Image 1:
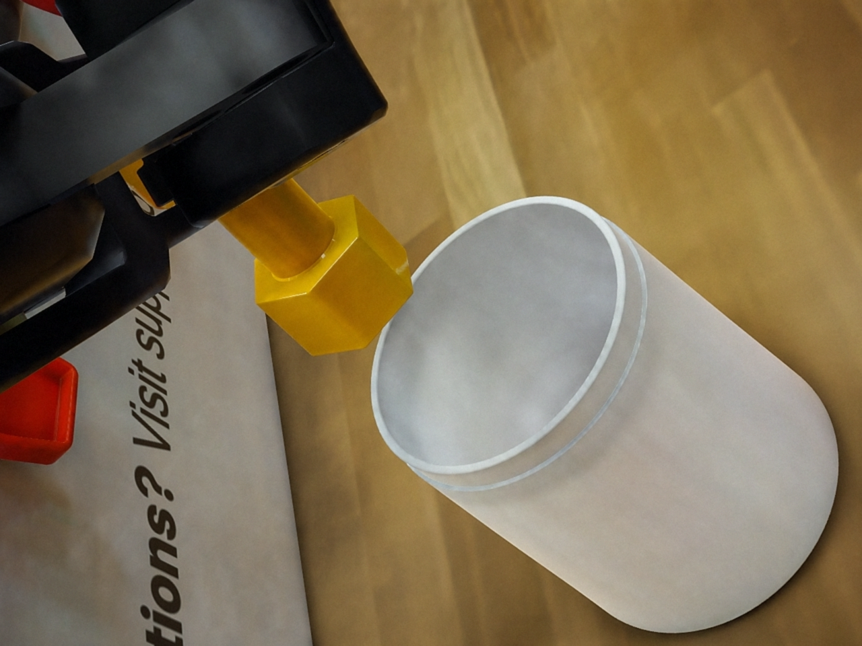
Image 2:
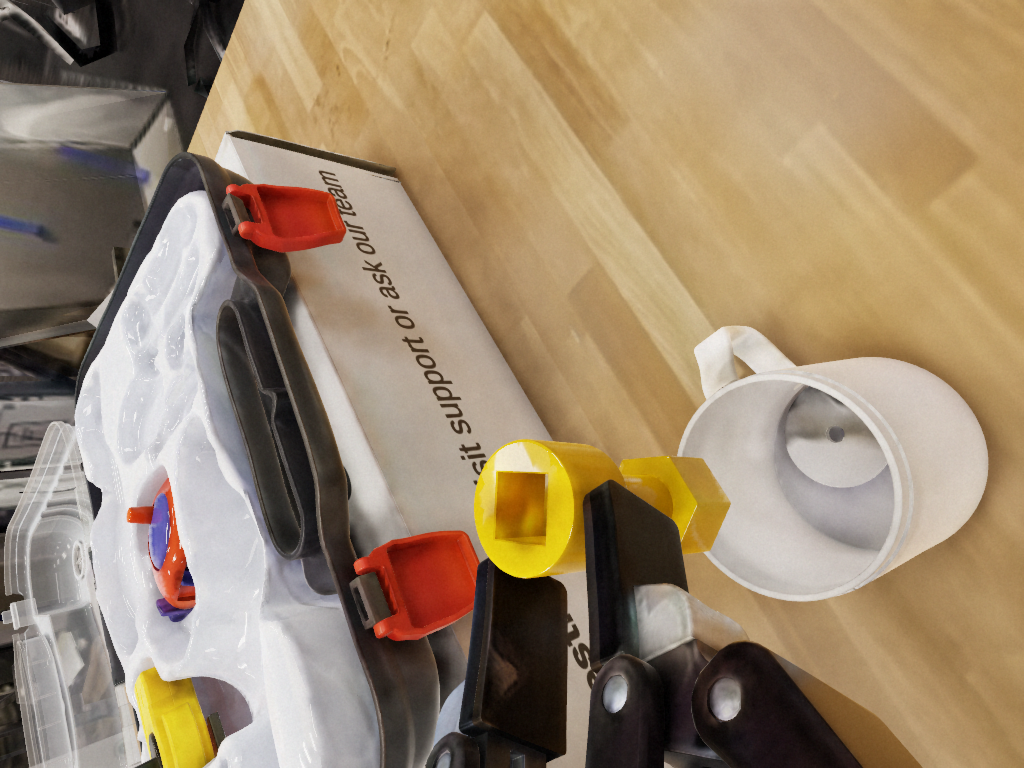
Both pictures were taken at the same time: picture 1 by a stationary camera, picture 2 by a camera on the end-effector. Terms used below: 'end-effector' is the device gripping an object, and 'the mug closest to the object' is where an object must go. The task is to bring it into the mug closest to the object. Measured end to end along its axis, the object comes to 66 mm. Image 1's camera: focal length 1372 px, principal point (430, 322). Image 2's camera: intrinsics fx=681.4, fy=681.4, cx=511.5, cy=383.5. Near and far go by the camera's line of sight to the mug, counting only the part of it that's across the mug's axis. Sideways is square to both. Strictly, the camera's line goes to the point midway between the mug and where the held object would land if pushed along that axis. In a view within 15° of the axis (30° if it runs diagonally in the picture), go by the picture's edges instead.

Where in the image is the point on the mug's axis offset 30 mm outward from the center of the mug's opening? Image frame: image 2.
(725, 501)
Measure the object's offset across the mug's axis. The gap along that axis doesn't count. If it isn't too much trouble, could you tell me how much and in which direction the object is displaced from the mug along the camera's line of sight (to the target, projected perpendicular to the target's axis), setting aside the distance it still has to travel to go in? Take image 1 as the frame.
14.0 mm away from the camera
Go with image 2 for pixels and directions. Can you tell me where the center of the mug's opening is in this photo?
(775, 486)
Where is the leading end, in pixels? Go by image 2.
(683, 505)
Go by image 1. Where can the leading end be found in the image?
(360, 303)
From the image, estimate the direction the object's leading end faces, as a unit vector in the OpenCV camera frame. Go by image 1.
[0.57, 0.59, 0.57]
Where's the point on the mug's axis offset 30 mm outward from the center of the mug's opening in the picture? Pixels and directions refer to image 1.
(395, 254)
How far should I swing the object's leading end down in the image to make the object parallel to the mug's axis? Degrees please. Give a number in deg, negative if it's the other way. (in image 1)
-7
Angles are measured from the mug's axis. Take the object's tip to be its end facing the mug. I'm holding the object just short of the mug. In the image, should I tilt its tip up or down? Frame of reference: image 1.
Up
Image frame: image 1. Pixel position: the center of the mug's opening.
(490, 329)
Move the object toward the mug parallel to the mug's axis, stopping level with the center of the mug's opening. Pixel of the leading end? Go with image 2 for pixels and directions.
(717, 495)
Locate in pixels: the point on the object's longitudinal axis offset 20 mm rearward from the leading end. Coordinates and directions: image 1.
(297, 241)
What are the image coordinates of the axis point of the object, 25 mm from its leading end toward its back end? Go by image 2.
(632, 506)
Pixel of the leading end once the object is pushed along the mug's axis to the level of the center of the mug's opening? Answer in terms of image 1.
(421, 348)
